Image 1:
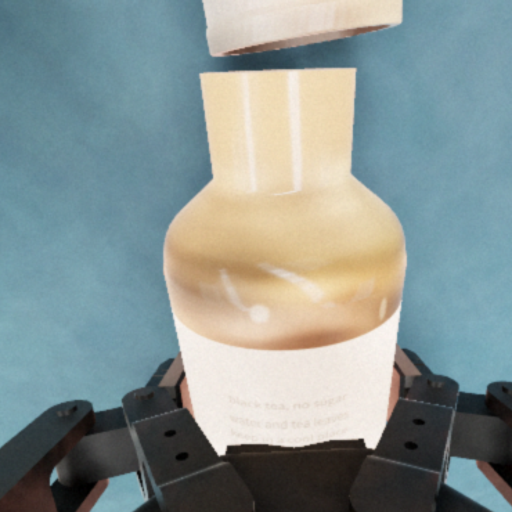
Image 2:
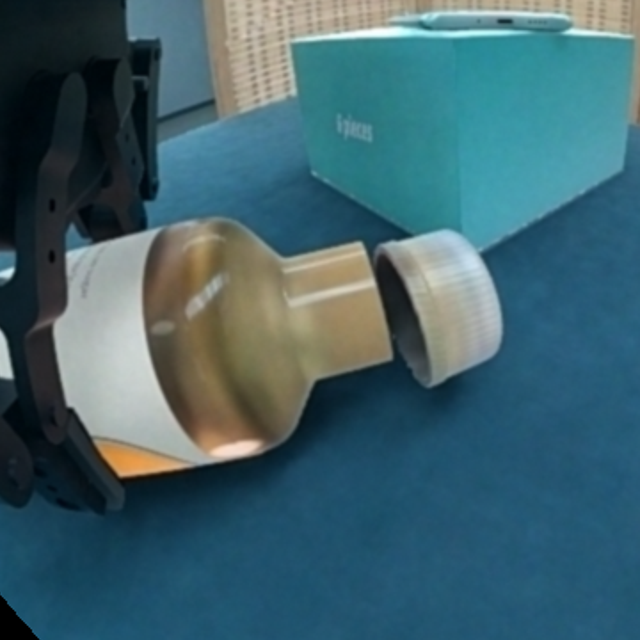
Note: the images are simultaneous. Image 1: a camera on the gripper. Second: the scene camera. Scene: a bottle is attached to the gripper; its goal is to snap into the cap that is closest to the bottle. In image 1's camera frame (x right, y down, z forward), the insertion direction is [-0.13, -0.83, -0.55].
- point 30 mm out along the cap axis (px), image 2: (295, 351)
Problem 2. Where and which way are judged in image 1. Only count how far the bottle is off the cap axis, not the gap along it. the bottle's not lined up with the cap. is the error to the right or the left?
to the left
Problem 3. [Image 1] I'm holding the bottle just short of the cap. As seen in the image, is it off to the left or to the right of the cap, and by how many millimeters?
To the left, 6 mm
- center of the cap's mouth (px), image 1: (303, 40)
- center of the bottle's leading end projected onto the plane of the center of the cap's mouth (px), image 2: (390, 296)
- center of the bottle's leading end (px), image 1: (277, 70)
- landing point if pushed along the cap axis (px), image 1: (274, 45)
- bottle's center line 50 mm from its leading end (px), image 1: (285, 276)
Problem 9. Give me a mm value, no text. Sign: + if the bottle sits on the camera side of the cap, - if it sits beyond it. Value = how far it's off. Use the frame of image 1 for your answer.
3
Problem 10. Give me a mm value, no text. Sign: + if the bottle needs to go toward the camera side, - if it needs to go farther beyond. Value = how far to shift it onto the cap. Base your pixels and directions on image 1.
-3
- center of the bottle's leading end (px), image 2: (374, 300)
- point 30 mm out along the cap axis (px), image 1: (317, 181)
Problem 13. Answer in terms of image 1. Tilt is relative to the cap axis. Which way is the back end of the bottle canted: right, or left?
It's canted left.
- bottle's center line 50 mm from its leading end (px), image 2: (207, 340)
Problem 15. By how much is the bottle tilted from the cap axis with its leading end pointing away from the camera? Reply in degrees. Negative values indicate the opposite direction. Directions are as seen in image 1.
0
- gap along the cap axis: 5 mm
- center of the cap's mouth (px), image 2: (399, 317)
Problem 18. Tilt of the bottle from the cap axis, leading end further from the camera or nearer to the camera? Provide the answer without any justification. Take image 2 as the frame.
nearer
